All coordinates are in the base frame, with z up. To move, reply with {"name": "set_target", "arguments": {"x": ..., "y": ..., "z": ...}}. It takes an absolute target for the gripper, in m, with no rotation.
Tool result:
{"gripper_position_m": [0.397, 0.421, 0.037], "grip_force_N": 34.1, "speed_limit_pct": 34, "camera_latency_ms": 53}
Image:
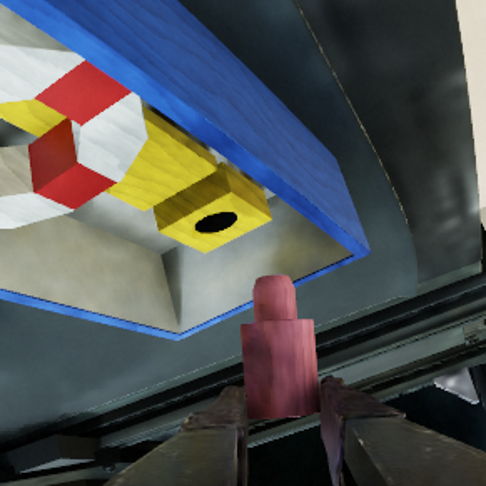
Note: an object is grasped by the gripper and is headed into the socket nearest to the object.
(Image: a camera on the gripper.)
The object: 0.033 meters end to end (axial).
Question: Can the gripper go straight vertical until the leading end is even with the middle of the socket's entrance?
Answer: {"name": "set_target", "arguments": {"x": 0.397, "y": 0.421, "z": 0.018}}
